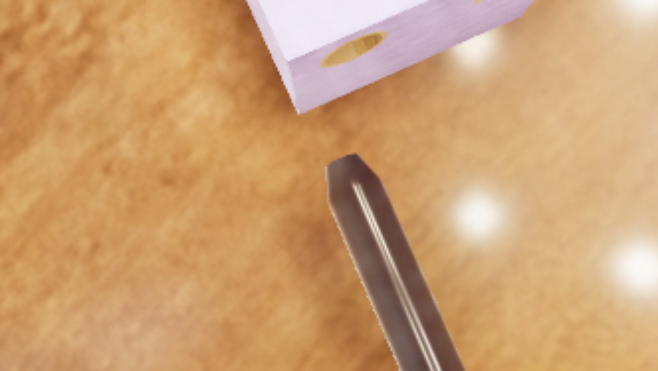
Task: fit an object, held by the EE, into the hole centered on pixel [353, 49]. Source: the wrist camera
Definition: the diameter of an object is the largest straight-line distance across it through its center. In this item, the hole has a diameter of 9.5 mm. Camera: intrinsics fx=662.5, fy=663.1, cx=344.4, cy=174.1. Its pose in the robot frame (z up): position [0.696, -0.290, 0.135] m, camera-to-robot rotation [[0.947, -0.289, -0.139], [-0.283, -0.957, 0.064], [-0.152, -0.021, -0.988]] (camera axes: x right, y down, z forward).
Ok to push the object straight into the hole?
No. Swing the object's tail end 4 degrees further from the camera, pivoting on its leading end. Move the object 8.8 mm to the right. Then guide it straight in.
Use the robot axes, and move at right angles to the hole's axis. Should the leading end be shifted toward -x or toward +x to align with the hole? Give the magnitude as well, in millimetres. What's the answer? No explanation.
8.6 mm +x
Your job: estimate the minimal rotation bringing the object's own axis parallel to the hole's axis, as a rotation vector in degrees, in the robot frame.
[4, 1, 0]
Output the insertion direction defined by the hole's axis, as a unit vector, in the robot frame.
[-0.14, 0.99, 0.00]
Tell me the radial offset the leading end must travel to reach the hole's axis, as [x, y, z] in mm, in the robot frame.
[8.6, 1.2, -1.0]
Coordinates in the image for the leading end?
[341, 160]
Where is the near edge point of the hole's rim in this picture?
[351, 41]
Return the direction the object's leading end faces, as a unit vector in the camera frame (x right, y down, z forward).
[-0.40, -0.90, 0.16]
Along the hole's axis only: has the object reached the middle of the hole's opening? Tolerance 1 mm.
No
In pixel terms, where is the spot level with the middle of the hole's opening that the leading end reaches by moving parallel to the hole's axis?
[301, 74]
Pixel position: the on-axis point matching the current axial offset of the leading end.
[394, 136]
